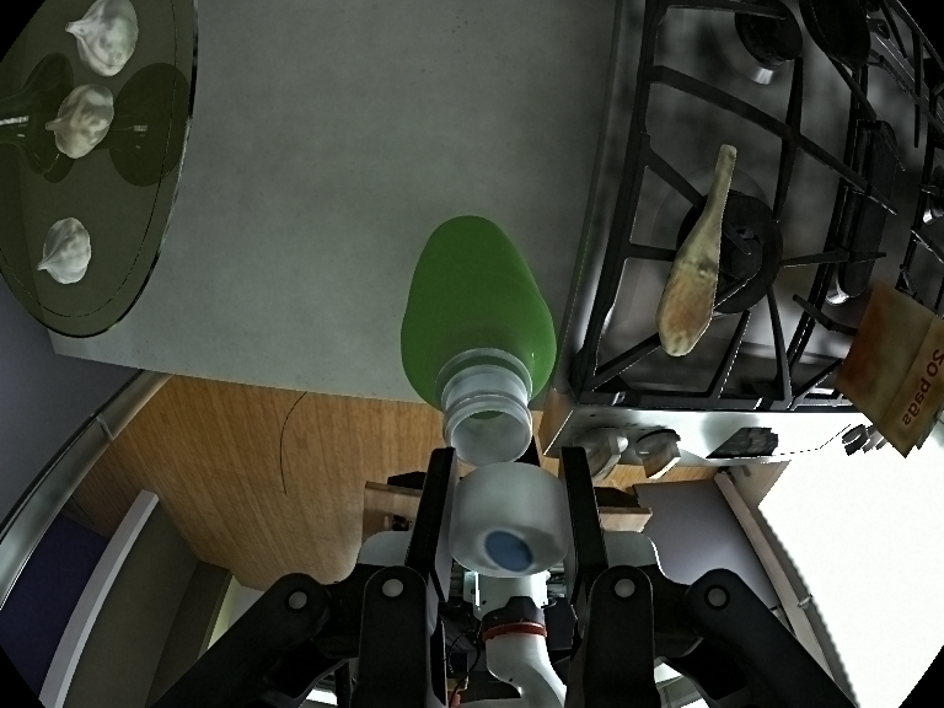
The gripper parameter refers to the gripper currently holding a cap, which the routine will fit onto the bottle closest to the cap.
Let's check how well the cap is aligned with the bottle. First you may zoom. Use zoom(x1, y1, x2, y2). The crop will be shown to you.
zoom(360, 380, 600, 620)
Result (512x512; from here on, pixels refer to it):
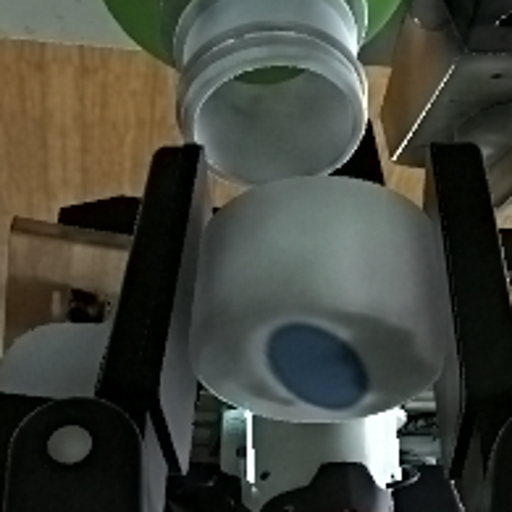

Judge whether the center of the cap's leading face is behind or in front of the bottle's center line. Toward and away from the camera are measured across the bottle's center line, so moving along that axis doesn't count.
behind

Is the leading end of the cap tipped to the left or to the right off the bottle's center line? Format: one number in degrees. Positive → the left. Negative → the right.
-6

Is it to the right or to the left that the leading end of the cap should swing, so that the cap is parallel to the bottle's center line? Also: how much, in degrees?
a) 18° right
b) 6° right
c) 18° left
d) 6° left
d
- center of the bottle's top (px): [275, 129]
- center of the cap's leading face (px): [318, 255]
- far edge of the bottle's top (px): [283, 192]
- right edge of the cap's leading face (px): [438, 248]
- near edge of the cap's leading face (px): [311, 174]
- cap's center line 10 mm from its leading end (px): [318, 320]
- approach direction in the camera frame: [-0.03, -0.49, 0.87]
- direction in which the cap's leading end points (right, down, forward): [0.07, -0.50, 0.87]
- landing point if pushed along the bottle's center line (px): [305, 154]
